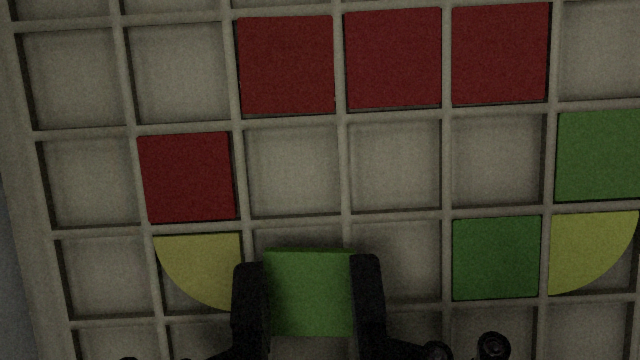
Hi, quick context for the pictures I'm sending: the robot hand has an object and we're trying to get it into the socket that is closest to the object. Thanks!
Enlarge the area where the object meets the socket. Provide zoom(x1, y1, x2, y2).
zoom(220, 150, 430, 360)
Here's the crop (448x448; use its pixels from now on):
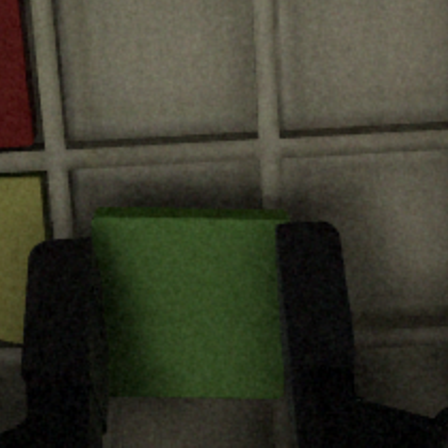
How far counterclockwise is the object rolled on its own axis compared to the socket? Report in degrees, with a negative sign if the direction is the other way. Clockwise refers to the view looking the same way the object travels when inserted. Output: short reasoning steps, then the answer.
Across its leading end, its midline runs from (94, 296) to (285, 299)
Matched to the socket, that would run from (94, 303) to (285, 292)
So it's rolled about 5° clockwise
=> -5
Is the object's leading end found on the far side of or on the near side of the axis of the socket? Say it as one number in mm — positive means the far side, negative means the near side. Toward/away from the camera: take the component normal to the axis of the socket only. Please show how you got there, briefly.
Leading end at (189, 298), socket at (170, 254)
Gap along the axis ≈ 7.4 mm
Pushed straight in, it lands at (190, 274)
Its miss has a component of 19.2 px to the far side
Scale that way ≈ 6.6 px/mm
Offset = 19.2 / 6.6 = 2.9 mm
=> 2.9
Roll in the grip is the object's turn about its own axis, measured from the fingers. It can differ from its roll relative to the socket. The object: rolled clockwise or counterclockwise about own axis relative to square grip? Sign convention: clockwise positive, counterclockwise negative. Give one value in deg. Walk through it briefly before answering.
Across its leading end, its midline runs from (94, 296) to (285, 299)
Square in the fingers, that would run from (94, 304) to (285, 291)
So it's rolled about 6° clockwise
=> 6
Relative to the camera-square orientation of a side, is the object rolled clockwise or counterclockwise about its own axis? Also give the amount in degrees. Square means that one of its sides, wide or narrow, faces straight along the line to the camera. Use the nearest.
0 deg
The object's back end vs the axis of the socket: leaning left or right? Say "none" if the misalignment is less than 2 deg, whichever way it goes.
none
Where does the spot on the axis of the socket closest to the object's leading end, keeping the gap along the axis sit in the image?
(168, 276)
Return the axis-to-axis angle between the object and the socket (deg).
1
